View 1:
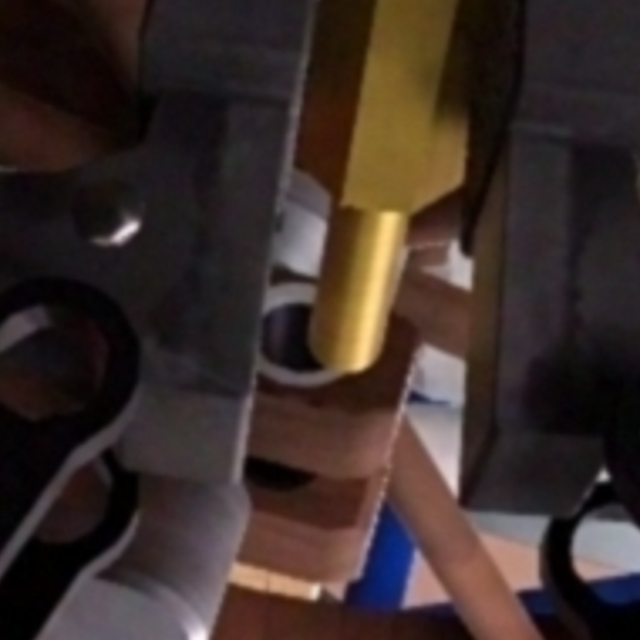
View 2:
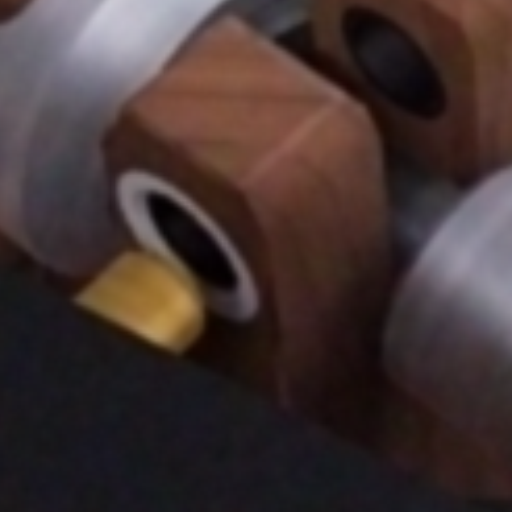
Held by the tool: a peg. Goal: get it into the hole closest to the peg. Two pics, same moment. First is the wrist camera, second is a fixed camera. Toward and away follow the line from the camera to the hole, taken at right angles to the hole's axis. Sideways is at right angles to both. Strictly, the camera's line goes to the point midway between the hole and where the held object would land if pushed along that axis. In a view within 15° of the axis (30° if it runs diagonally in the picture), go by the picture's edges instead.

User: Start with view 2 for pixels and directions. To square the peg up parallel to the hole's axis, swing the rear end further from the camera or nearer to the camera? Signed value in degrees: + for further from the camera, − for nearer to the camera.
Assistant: 2

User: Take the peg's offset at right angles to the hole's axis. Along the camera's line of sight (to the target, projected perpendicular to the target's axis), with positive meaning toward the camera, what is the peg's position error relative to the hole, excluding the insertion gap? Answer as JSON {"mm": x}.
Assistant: {"mm": 4.4}
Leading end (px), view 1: (343, 349)
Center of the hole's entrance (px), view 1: (300, 334)
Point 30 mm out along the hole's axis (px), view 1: (342, 17)
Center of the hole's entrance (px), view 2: (189, 245)
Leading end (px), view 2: (175, 281)
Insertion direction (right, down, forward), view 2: [0.64, -0.60, 0.48]
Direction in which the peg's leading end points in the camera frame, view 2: [0.62, -0.60, 0.51]
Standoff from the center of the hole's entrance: 3.2 mm
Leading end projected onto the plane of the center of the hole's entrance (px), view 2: (224, 236)
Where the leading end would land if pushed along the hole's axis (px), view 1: (338, 377)

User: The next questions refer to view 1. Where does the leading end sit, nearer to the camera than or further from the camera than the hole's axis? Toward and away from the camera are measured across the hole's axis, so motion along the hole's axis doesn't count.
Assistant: Nearer

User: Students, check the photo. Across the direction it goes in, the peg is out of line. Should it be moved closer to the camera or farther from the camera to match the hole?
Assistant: Farther
